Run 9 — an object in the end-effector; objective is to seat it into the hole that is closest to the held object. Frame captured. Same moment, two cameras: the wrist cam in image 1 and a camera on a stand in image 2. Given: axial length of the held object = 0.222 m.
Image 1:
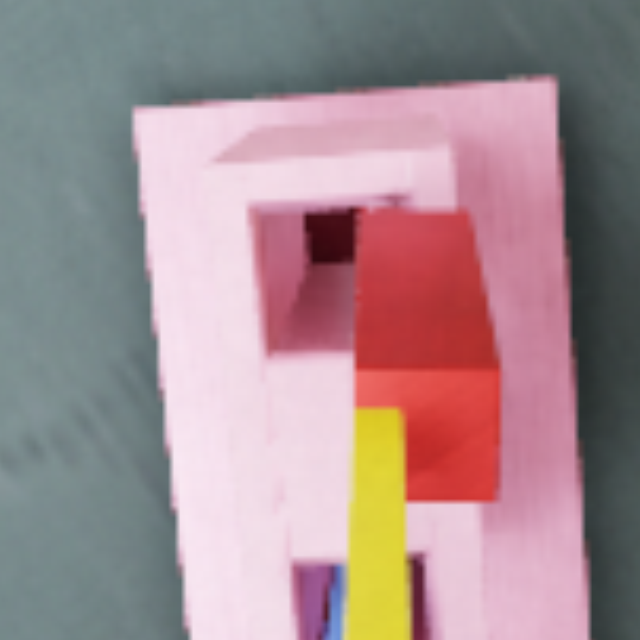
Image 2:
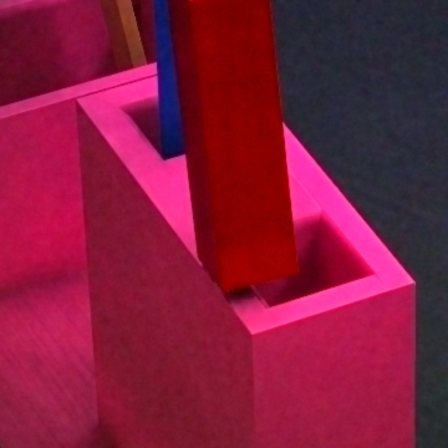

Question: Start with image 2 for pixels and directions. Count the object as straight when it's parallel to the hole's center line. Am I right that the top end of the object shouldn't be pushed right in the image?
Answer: No

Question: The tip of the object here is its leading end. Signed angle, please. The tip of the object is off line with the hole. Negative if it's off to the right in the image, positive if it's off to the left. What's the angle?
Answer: -4°

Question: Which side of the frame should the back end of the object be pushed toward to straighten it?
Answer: Right

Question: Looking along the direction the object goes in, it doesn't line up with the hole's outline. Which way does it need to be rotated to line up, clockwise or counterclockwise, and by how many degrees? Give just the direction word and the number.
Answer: counterclockwise 5

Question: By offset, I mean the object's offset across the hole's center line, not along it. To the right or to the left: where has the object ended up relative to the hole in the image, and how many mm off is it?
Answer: To the left, 8.8 mm

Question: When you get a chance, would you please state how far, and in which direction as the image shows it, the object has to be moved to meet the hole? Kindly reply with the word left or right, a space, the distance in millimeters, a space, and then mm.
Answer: right 8.8 mm

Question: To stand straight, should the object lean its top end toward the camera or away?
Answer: toward

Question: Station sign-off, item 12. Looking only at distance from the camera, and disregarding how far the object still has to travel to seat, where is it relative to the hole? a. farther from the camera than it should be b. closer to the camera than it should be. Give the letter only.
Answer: b

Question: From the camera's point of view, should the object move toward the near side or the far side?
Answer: Toward the far side.
